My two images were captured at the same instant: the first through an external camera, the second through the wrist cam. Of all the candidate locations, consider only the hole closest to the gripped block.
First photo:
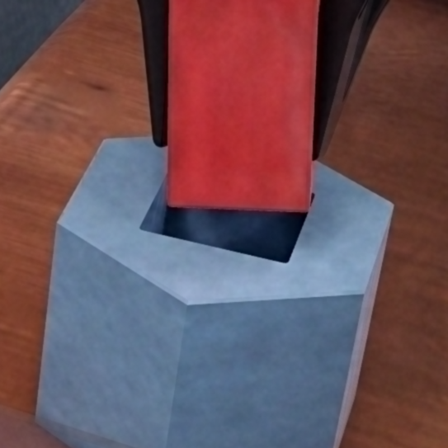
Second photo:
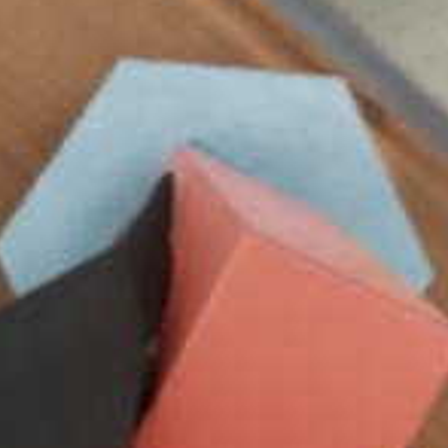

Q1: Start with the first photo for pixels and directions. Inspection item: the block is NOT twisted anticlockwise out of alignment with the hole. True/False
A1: False
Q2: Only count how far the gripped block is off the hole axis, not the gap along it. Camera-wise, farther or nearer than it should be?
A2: Nearer
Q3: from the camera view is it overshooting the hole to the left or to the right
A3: to the right
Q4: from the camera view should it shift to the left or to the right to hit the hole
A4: to the left
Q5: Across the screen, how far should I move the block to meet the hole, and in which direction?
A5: 2.0 mm to the left
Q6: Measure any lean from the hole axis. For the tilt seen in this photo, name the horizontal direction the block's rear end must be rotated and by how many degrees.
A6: Right, 7.2°
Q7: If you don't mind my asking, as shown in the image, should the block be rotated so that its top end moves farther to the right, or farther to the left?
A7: Its top end should move 7.2° farther to the right.
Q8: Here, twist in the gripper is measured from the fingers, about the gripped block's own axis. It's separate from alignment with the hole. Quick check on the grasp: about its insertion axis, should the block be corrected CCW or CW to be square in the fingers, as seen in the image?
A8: CW
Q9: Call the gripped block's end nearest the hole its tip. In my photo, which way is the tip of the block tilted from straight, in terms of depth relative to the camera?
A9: Toward the camera
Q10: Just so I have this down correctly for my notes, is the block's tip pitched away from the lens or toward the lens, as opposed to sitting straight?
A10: Toward
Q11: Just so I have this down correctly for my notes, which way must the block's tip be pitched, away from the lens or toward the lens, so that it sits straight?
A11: Away
